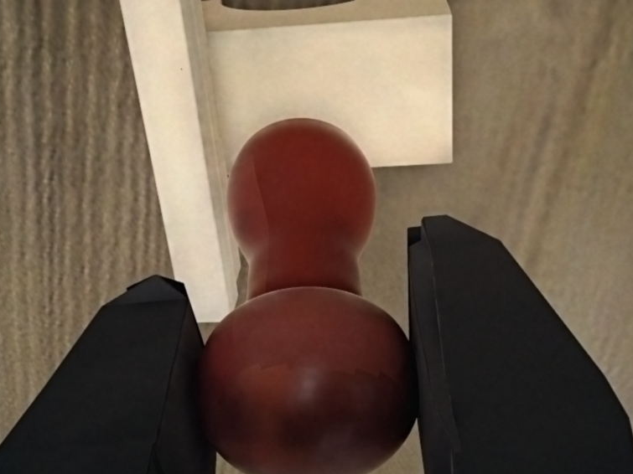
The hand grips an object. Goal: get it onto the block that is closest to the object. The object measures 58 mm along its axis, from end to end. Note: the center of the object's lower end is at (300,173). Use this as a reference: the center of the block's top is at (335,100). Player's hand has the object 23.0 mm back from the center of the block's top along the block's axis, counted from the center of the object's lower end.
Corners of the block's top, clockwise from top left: (209,31), (453,13), (453,164), (232,176)
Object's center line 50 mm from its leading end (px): (308,404)
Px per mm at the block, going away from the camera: 5.0
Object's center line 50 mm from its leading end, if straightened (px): (263,354)
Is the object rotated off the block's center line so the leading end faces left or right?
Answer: Left
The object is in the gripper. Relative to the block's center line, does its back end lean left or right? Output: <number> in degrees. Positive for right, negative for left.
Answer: 7.2
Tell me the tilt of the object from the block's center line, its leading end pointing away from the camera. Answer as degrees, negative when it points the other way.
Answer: -8.2
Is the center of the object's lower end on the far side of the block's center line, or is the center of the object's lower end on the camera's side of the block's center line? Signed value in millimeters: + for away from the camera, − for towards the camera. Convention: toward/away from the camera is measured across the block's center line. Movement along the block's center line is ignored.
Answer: 6.1
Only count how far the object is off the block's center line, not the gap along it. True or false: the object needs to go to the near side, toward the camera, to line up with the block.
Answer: True
